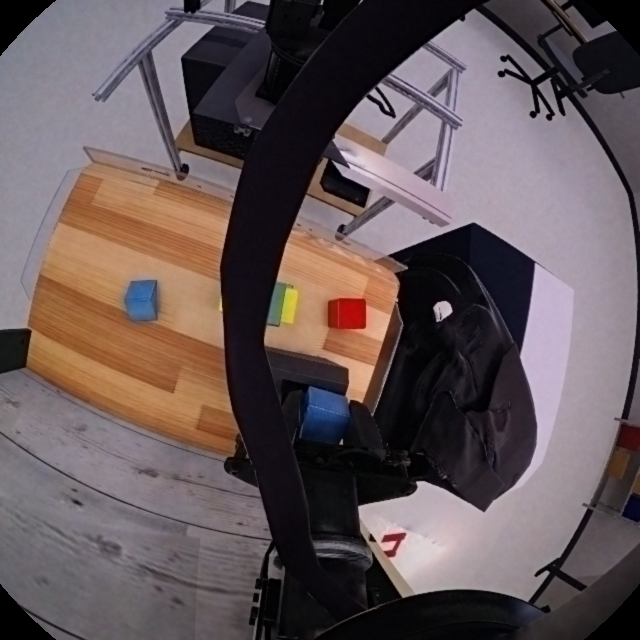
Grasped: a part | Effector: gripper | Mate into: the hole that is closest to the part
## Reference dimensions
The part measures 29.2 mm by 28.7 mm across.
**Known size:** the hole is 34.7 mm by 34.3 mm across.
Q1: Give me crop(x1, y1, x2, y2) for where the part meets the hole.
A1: crop(200, 350, 390, 540)
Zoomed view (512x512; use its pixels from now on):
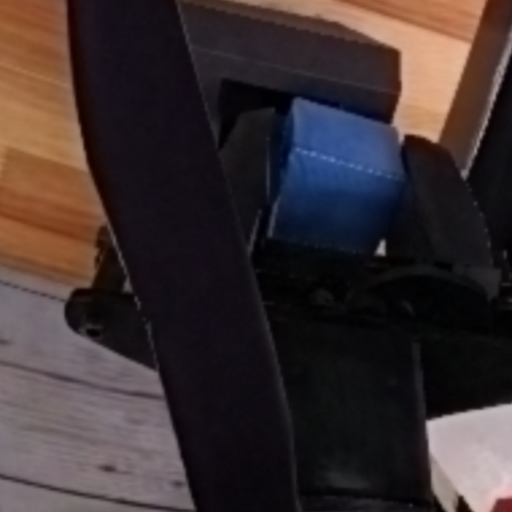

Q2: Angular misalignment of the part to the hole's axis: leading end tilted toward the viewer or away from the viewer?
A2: Away

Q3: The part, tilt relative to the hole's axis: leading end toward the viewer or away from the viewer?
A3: Away

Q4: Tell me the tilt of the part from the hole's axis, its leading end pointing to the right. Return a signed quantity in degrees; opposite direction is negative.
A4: -4

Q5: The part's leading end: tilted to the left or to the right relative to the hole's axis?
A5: Left
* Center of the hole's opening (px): (272, 140)

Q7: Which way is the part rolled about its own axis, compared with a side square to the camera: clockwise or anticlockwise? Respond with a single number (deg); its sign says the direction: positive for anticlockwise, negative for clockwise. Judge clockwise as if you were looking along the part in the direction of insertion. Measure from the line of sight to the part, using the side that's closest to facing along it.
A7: -22
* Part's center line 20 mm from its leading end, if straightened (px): (322, 201)
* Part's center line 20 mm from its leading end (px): (331, 192)
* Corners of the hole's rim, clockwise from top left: (221, 76), (344, 104), (320, 198), (206, 172)

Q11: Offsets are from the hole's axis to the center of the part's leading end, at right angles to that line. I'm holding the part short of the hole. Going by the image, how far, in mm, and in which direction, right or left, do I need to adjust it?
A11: 16.4 mm, left

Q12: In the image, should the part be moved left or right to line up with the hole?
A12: Left

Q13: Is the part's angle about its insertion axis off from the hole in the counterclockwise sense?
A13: No.

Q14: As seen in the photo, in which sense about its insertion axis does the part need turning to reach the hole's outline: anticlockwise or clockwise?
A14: anticlockwise

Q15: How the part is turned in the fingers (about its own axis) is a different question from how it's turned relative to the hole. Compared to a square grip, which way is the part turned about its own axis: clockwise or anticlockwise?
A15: Clockwise
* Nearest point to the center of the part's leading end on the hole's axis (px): (266, 161)
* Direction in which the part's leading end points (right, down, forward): [-0.01, -0.16, 0.99]
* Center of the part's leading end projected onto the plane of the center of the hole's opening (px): (332, 135)

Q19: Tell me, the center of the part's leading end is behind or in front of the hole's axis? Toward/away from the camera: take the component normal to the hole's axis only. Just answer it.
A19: In front

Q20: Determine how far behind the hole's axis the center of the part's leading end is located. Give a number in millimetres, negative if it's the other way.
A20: -5.9
